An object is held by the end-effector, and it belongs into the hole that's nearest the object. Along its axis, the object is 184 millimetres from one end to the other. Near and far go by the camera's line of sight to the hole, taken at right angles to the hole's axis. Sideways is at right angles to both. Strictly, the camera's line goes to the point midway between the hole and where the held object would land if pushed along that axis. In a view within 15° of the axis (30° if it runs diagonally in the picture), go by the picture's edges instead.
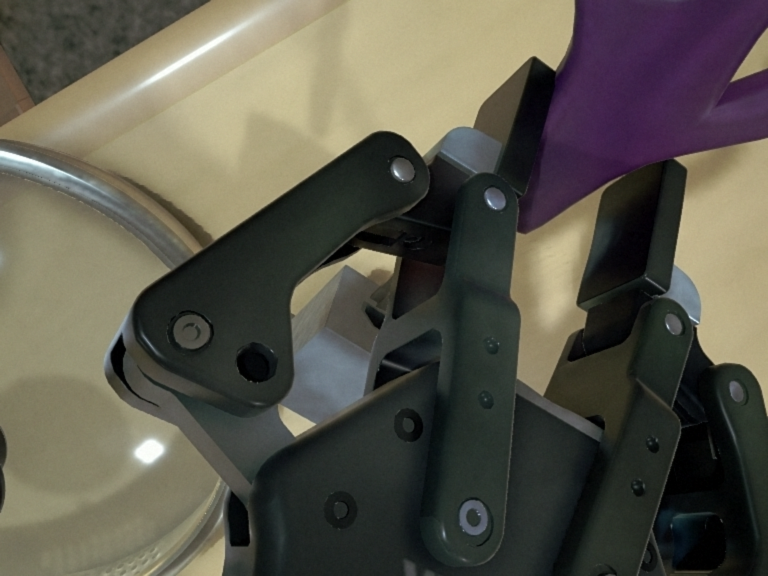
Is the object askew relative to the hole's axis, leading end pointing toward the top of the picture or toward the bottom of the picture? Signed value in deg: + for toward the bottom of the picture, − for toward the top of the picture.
-0.2
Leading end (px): (380, 305)
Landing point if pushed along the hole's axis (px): (376, 309)
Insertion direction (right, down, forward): [-0.56, 0.51, 0.65]
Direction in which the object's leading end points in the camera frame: [-0.47, 0.43, 0.77]
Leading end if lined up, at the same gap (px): (386, 319)
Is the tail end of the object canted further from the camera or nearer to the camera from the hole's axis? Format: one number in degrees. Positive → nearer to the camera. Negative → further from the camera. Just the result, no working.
9.5
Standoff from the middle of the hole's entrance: 2.3 mm
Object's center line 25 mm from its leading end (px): (418, 271)
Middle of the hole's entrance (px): (382, 322)
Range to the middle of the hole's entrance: 24.3 cm
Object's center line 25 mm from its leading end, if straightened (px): (424, 265)
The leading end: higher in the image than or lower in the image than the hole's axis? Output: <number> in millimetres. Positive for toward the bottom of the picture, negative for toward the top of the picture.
-4.7
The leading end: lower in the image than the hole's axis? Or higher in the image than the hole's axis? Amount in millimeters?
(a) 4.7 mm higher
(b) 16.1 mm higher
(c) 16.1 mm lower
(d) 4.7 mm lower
a
